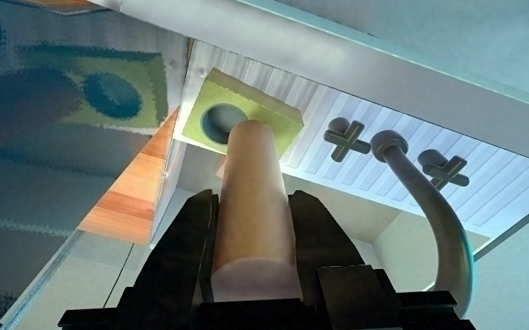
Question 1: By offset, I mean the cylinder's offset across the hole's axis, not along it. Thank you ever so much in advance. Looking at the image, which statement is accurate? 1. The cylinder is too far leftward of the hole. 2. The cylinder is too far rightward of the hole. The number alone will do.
2
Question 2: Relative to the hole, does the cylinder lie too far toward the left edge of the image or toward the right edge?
It lies too far toward the right edge.
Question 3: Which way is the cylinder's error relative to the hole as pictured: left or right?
Right
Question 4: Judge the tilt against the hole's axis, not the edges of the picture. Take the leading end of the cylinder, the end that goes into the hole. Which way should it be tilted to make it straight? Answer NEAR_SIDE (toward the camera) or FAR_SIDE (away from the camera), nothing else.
NEAR_SIDE
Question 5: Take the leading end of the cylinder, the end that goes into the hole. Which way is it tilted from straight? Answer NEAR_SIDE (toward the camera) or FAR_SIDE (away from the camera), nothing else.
FAR_SIDE
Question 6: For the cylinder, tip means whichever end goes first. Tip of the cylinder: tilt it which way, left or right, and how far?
4° to the right
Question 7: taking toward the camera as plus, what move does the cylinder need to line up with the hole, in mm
-4.5 mm
